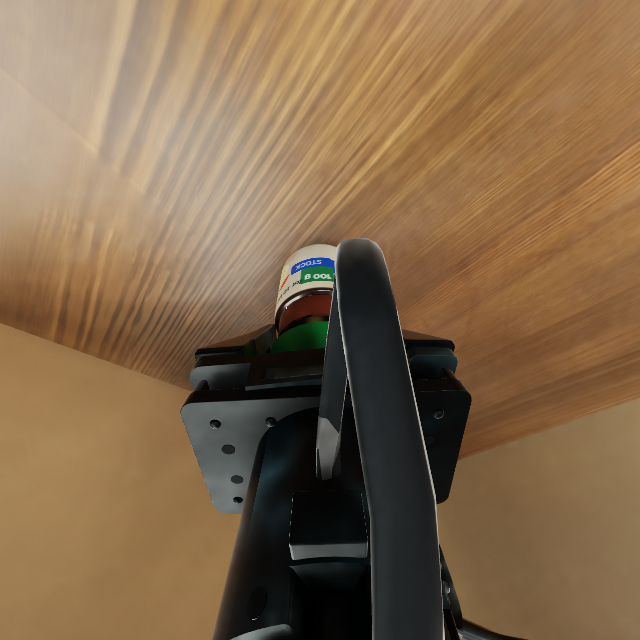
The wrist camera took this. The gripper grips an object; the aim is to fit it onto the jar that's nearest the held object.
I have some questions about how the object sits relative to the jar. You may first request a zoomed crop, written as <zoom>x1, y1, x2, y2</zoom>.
<zoom>250, 230, 440, 420</zoom>
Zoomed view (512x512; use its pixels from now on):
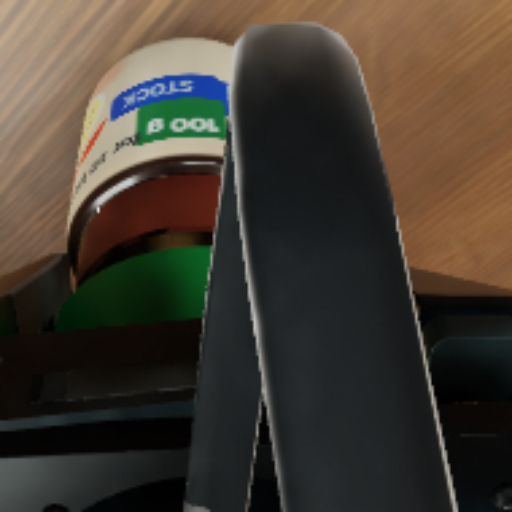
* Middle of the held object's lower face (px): (197, 343)
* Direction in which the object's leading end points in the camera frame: [-0.02, -0.72, 0.69]
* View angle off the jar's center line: 49°

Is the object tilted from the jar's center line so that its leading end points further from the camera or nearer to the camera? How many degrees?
Nearer, 3°

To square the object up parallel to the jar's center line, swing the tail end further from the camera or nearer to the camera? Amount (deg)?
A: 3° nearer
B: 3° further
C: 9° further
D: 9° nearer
A

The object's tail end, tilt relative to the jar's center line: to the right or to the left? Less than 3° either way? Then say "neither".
neither
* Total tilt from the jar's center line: 3°
